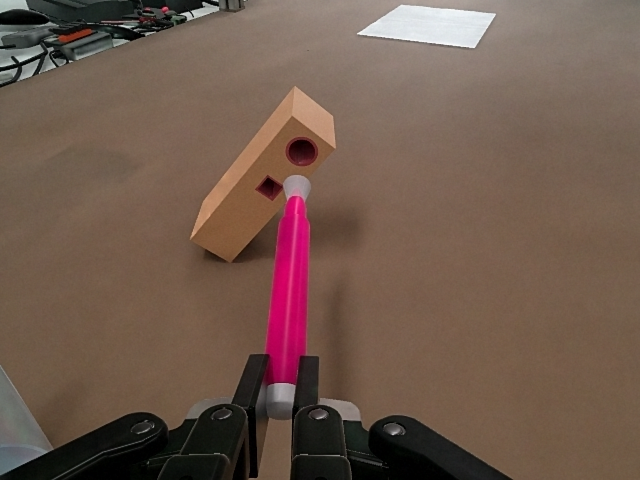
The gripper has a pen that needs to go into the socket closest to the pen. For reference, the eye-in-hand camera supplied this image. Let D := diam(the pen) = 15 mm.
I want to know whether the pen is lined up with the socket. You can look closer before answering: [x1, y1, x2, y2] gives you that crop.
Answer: [240, 90, 390, 240]
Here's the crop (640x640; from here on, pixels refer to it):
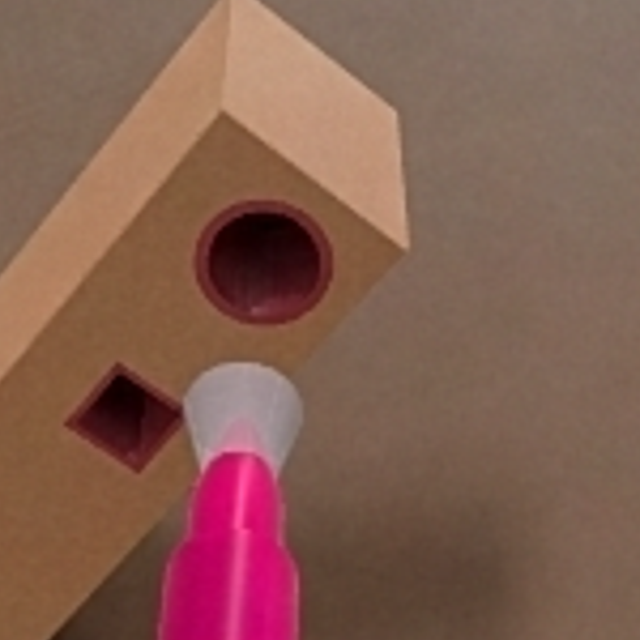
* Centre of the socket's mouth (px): x=263, y=264
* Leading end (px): x=244, y=403
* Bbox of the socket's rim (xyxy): [206, 211, 320, 314]
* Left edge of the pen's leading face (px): x=188, y=400
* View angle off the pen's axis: 35°
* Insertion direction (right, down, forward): [-0.01, -0.61, 0.79]
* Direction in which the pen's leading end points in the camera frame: [0.00, -0.66, 0.75]
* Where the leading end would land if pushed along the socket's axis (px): x=250, y=278
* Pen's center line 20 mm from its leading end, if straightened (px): x=239, y=490
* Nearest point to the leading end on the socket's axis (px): x=258, y=388
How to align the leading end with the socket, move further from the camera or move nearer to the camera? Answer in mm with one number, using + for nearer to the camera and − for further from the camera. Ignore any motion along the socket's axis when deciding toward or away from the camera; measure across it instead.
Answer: 2.3
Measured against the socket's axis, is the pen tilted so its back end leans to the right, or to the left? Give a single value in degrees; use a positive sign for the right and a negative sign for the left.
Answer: 0
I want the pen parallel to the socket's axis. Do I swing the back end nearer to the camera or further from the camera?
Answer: Nearer
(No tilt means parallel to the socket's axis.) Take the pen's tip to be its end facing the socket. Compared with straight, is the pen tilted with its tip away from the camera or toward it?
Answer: It's tilted with its tip toward the camera.
